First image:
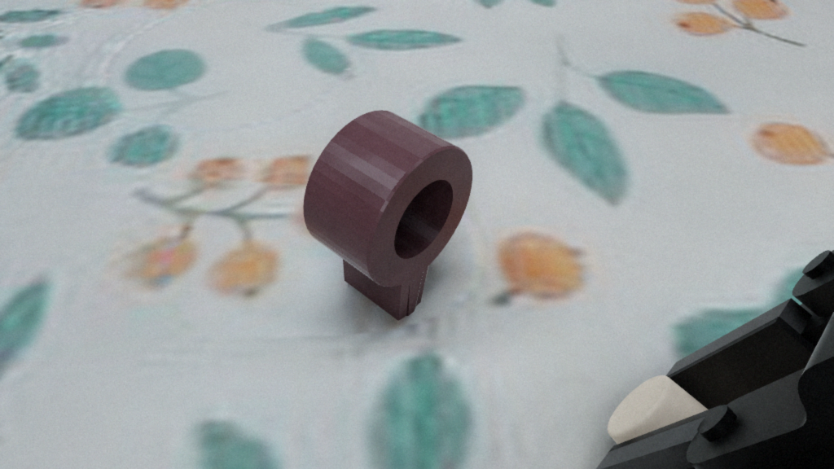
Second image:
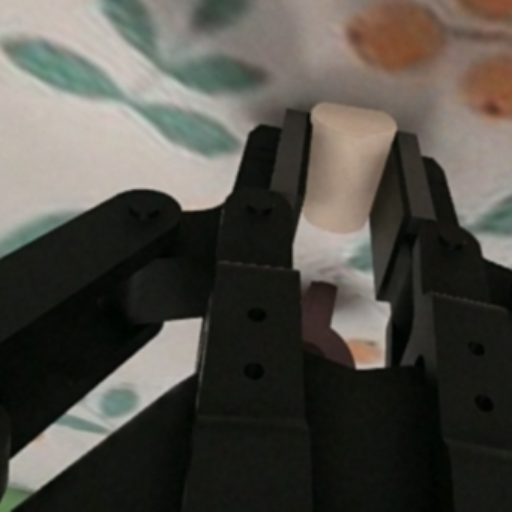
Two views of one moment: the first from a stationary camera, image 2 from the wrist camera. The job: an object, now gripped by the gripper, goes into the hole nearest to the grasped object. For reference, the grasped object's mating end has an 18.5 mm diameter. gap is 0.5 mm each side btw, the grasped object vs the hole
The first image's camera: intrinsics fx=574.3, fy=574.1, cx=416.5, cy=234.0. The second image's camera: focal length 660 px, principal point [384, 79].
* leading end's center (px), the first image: [636, 403]
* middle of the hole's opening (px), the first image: [424, 220]
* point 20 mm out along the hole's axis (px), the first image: [499, 266]
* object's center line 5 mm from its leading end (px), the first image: [655, 422]
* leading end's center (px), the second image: [334, 216]
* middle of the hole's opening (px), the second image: [296, 372]
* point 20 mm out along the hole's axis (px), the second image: [306, 338]
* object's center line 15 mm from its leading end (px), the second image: [345, 162]
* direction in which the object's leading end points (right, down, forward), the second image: [-0.20, 0.93, 0.31]
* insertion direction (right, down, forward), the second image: [-0.21, 0.74, 0.64]
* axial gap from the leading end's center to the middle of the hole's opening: 55 mm
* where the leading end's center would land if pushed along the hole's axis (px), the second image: [304, 328]
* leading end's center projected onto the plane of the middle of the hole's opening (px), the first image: [422, 261]
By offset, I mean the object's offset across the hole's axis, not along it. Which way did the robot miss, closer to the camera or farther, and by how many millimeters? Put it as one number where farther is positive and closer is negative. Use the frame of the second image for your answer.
+14 mm
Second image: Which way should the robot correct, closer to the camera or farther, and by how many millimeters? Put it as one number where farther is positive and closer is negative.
-14 mm
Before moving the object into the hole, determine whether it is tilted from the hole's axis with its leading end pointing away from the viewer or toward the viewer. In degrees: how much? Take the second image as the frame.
22° toward
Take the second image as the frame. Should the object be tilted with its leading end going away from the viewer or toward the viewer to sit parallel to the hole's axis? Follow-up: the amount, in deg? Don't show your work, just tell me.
22° away
